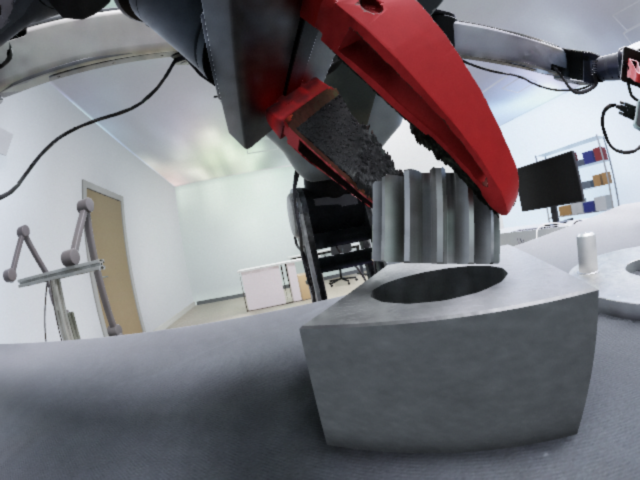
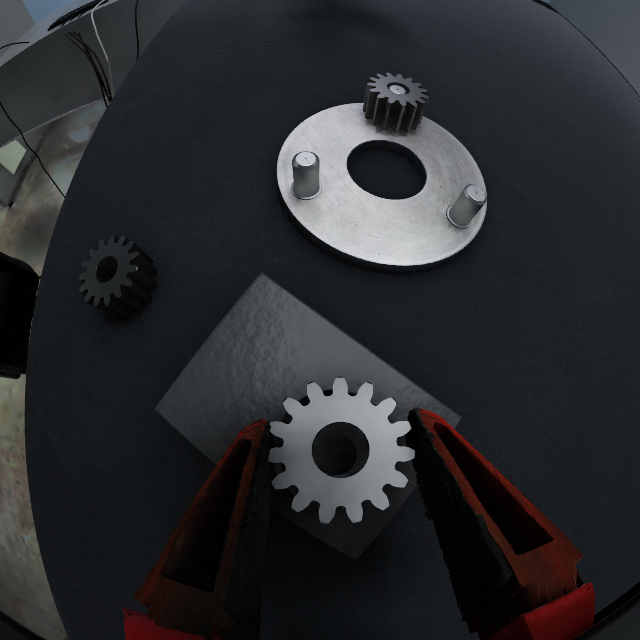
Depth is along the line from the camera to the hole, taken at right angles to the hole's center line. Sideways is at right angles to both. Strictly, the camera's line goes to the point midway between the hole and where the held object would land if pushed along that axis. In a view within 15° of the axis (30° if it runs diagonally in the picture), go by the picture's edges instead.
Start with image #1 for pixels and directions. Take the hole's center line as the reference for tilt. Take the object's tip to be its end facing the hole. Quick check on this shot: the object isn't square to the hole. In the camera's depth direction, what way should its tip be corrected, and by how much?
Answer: Away from the camera, 7°

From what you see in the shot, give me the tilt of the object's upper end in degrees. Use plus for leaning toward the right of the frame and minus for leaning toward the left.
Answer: 11°

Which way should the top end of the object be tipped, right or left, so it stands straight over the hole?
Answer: It should be tipped left.

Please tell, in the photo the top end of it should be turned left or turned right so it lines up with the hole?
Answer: left
